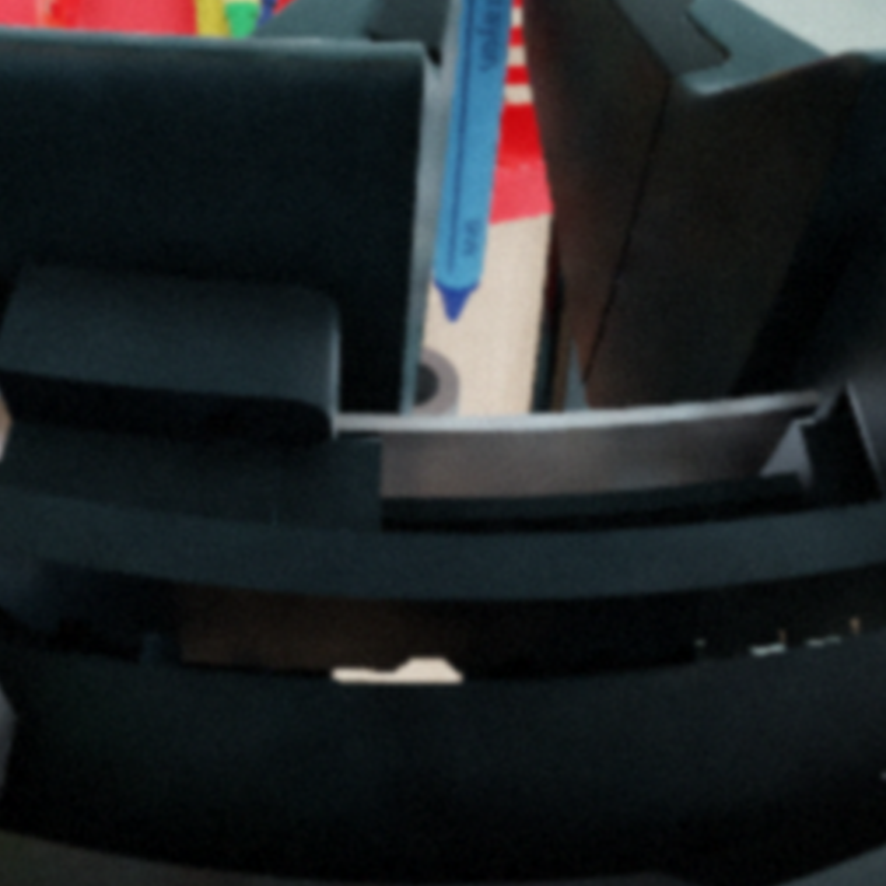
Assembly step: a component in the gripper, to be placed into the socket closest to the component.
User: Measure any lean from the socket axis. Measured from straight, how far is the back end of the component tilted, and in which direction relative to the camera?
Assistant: 3°, toward the camera
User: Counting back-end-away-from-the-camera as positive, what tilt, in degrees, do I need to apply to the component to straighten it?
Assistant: 3 degrees
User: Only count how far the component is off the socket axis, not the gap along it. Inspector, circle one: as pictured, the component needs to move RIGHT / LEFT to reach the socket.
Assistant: Left
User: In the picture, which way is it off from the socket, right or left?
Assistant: right
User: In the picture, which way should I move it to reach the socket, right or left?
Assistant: left
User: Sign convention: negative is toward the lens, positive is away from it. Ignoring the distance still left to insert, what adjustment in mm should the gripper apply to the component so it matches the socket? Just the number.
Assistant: -7.0
